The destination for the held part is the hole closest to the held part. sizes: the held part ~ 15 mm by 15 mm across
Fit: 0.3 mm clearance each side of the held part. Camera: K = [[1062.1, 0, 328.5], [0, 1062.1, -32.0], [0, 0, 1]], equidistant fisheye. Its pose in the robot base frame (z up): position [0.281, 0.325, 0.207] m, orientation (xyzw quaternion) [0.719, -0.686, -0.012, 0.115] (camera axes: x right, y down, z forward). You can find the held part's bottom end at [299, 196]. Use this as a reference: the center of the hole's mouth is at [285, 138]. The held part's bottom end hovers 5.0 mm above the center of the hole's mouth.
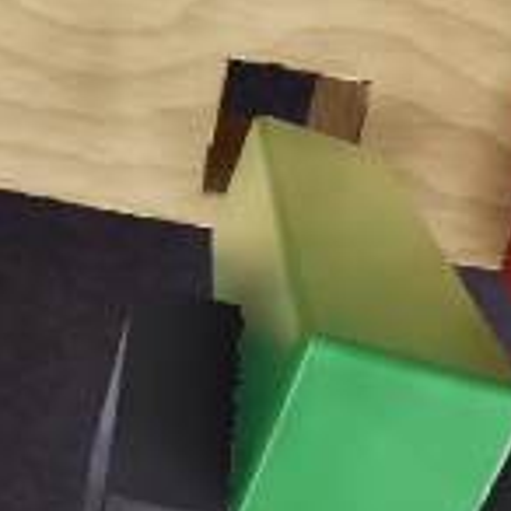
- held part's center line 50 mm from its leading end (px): [370, 439]
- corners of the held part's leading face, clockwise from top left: [256, 109], [389, 154], [340, 279], [208, 238]
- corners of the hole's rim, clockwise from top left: [229, 57], [370, 83], [337, 213], [201, 191]
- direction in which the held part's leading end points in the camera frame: [-0.11, -0.10, 0.99]
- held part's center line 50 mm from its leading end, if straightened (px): [389, 493]
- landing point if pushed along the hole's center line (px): [293, 179]
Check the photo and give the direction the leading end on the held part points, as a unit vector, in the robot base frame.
[-0.08, -0.03, -1.00]
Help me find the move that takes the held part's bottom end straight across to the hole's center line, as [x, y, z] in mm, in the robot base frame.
[4.8, 1.2, 0.0]
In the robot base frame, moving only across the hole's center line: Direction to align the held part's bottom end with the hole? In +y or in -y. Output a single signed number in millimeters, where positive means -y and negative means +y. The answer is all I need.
-1
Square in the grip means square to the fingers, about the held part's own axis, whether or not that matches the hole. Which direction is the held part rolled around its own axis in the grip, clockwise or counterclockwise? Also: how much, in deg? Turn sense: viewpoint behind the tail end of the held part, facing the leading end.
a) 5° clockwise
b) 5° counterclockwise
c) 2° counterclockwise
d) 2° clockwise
a
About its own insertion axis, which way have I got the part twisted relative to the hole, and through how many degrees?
Clockwise, through 8 degrees.
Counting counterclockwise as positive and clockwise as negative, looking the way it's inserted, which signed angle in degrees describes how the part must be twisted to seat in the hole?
8°
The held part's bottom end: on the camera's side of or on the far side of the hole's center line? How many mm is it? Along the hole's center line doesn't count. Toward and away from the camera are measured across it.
far side, 5 mm
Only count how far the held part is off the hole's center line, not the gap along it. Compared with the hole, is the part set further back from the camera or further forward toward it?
Further back
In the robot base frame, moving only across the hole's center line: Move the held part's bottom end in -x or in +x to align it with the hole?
+x
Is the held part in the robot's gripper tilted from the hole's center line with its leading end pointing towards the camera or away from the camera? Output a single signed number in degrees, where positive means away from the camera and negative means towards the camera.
5
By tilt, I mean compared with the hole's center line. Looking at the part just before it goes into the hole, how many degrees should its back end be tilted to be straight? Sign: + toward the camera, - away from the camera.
-5°
